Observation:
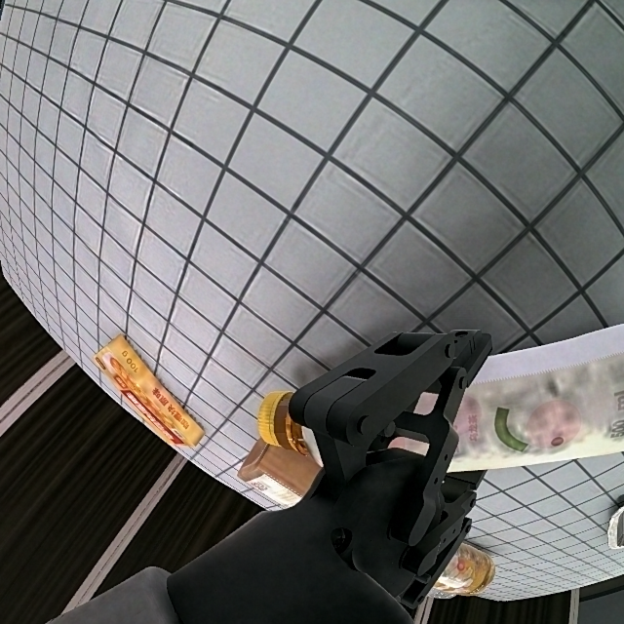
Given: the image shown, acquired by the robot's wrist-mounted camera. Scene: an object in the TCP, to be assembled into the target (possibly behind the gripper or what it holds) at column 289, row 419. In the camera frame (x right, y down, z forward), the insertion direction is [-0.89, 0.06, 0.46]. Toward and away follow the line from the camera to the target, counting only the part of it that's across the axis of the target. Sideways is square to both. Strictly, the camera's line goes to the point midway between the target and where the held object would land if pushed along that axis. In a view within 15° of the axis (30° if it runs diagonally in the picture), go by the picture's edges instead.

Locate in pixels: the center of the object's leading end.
(289, 423)
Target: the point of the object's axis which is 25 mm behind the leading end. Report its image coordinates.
(322, 424)
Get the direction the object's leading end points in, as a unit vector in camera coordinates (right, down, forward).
[-0.86, 0.17, 0.48]
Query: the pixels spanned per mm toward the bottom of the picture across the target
1.4
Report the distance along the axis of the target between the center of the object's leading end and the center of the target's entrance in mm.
6.7 mm
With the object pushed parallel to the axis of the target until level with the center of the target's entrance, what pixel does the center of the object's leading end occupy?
(280, 422)
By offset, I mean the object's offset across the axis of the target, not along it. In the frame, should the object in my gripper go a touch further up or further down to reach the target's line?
up
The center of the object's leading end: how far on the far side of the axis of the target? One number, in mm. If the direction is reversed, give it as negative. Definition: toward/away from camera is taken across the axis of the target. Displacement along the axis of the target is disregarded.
-10.9
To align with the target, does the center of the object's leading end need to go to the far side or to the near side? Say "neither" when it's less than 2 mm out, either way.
far side
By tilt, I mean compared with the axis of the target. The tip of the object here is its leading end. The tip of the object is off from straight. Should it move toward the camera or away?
toward
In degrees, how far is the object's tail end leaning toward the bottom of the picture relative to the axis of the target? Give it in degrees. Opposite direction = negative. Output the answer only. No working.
-5
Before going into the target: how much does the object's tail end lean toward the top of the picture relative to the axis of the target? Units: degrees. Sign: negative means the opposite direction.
+5
